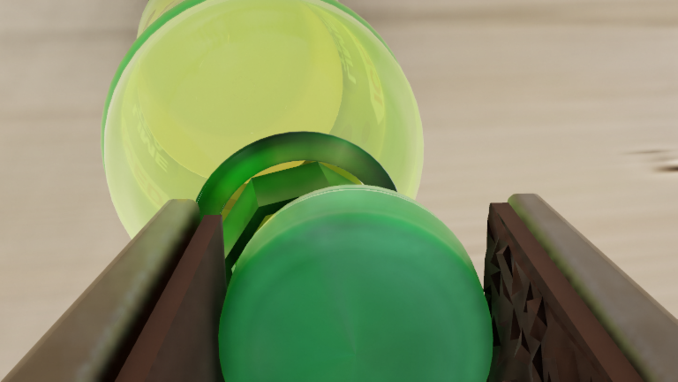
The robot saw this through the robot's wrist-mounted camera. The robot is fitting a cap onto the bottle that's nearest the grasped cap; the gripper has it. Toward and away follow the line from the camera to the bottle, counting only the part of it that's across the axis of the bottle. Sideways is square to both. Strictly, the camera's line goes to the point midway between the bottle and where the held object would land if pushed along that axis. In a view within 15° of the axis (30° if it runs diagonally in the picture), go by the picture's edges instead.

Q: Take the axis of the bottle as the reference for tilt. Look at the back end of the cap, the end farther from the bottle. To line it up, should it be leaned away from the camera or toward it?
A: Away
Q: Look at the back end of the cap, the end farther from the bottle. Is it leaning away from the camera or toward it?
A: Toward it
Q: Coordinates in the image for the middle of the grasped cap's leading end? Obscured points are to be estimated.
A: (353, 298)
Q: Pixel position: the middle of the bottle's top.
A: (314, 277)
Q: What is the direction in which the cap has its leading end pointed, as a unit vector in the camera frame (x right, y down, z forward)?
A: [0.01, -0.24, 0.97]
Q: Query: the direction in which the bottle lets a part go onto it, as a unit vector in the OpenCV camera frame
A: [-0.19, -0.33, 0.92]
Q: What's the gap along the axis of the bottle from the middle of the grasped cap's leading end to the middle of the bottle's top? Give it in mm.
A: 7 mm
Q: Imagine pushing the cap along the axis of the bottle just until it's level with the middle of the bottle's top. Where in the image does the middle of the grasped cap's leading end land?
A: (342, 273)
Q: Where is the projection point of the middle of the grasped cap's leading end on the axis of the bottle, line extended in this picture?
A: (323, 302)
